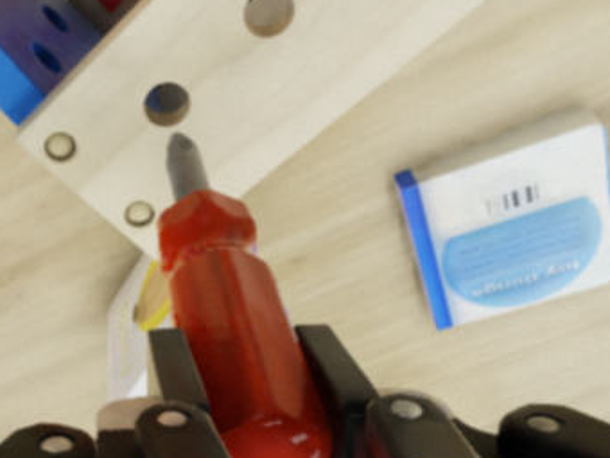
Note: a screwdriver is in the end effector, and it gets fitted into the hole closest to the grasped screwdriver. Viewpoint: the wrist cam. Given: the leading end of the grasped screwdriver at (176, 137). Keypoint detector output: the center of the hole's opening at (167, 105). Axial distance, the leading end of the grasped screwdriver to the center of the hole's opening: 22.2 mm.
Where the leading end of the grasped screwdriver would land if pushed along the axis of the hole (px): (172, 104)

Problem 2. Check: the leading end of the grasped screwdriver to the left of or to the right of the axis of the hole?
Right

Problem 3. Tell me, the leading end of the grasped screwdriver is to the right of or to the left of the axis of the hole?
Right

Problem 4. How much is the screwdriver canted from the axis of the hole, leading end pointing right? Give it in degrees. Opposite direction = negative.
-3

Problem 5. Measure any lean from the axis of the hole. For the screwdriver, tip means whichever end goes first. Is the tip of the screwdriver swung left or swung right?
It's swung left.

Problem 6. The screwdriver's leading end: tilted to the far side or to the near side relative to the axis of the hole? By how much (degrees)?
Far side, 1 degree
